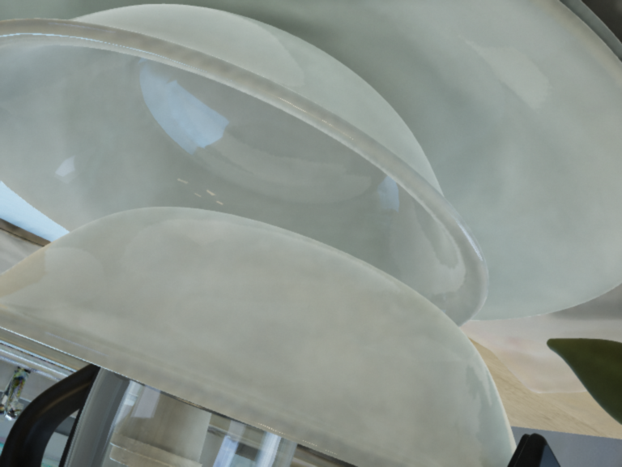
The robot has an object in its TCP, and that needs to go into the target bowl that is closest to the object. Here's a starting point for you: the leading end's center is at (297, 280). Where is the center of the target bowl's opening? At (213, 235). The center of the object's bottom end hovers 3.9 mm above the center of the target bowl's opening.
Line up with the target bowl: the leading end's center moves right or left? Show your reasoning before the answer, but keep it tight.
Leading end at (297, 280), target bowl at (213, 235)
Gap along the axis ≈ 3.9 mm
Pushed straight in, it lands at (302, 266)
Its miss has a component of 94.1 px right
Scale that way ≈ 3.93 px/mm
Offset = 94.1 / 3.93 = 23.9 mm
Answer: left
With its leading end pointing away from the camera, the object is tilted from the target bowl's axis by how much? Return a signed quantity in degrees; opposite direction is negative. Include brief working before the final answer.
If it were straight, the object would be seen about 71° from end-on
It's seen about 76° from end-on
Its tail end leans 76 - 71 = 5° away from the camera, so its leading end points towards the camera
Answer: -5
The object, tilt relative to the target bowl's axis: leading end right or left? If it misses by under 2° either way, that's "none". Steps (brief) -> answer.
Leading end at (297, 280)
30 mm back along its center line: (252, 396)
If it were straight, that would be at (255, 396)
The difference has a component of 1.3 px left
At about 4.27 px/mm, that's 1.3 / 4.27 = 0.3 mm
Its tail end leans asin(0.3 / 30) = 1° that way, so its leading end points right
Answer: none
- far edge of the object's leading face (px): (276, 304)
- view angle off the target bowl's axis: 70°
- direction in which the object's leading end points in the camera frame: [0.34, -0.88, 0.32]
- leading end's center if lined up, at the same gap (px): (207, 248)
